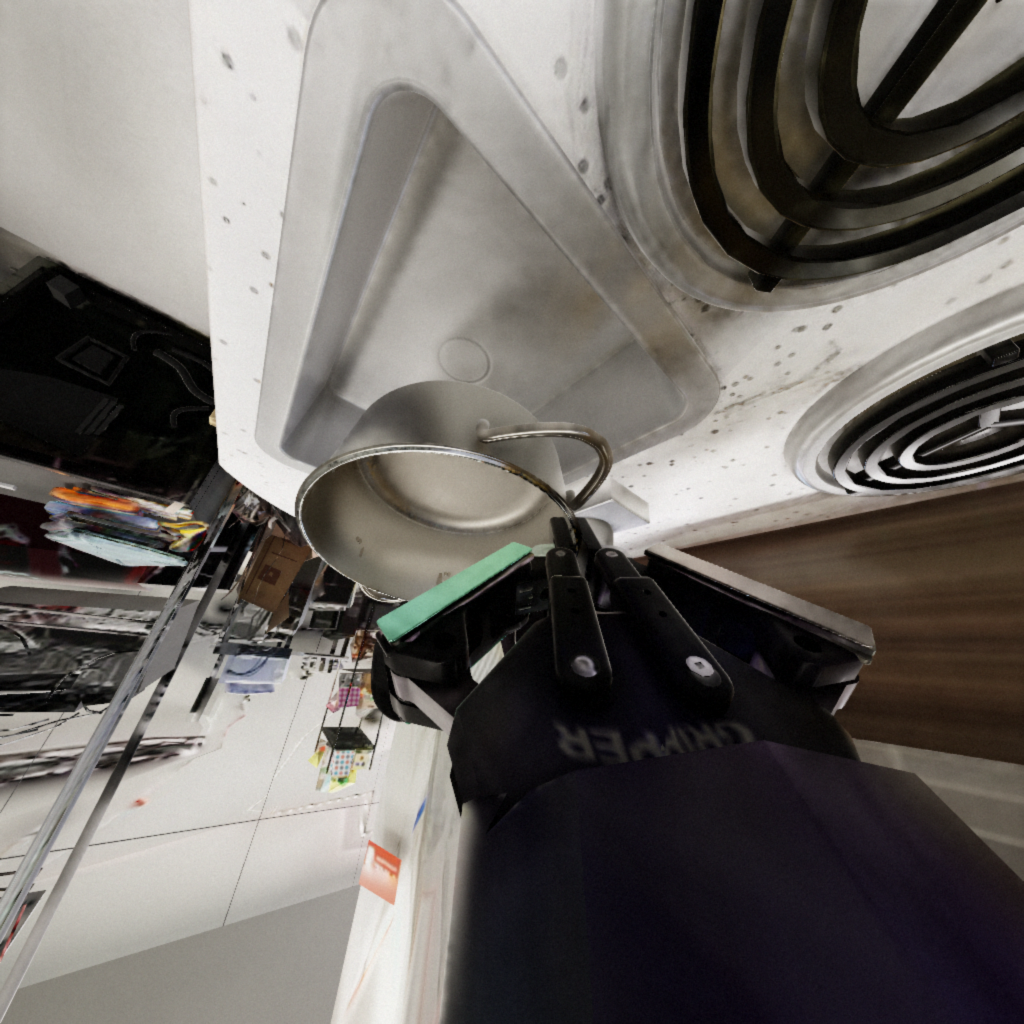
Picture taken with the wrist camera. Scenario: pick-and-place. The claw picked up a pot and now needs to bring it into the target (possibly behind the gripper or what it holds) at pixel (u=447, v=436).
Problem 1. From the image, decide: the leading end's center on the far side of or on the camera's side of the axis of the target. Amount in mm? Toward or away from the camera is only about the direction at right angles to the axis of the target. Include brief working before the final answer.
Leading end at (460, 466), target at (447, 436)
Gap along the axis ≈ 17.7 mm
Pushed straight in, it lands at (465, 443)
Its miss has a component of 2.1 px away from the camera
Scale that way ≈ 0.98 px/mm
Offset = 2.1 / 0.98 = 2.1 mm
Final answer: 2.1 mm to the far side
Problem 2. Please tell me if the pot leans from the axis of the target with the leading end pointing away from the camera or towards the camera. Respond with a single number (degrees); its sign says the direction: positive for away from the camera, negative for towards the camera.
14
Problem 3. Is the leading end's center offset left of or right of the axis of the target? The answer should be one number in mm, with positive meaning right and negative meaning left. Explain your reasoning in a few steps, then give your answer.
Leading end at (460, 466), target at (447, 436)
Gap along the axis ≈ 17.7 mm
Pushed straight in, it lands at (465, 443)
Its miss has a component of 18.8 px right
Scale that way ≈ 1.63 px/mm
Offset = 18.8 / 1.63 = 11.5 mm
Final answer: 11.5
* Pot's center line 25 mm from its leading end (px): (455, 497)
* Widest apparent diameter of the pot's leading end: 178 px
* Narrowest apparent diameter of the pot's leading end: 131 px
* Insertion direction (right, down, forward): [0.09, -0.89, 0.44]
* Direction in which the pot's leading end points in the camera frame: [0.02, -0.77, 0.64]
